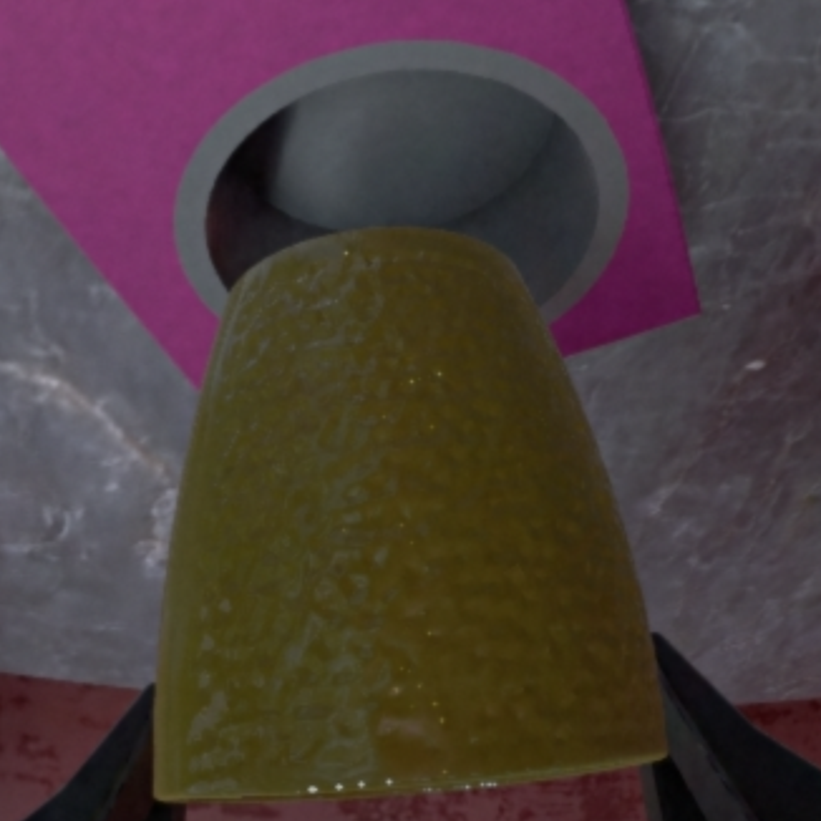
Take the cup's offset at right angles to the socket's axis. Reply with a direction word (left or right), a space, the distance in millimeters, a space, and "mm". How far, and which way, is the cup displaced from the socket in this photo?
left 6.6 mm

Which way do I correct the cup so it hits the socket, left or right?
right

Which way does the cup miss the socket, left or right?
left

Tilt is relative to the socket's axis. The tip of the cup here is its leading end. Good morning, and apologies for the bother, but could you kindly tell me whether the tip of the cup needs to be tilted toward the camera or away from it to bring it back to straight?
Away

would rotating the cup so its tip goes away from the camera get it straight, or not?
yes

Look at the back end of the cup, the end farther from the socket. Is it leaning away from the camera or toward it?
Away
